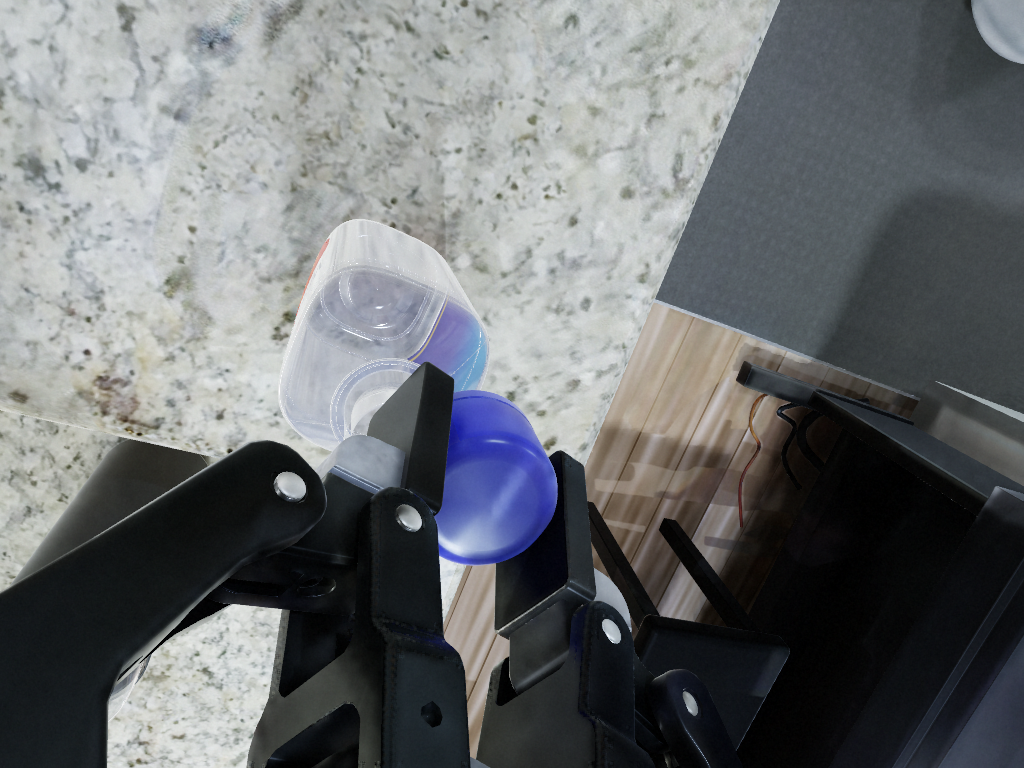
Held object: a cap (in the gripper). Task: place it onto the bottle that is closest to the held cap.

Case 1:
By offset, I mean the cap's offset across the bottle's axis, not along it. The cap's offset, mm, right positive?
16.8 mm
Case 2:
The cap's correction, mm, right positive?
-16.8 mm
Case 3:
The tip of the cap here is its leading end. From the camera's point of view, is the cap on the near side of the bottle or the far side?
The near side.
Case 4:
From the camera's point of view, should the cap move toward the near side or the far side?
Toward the far side.
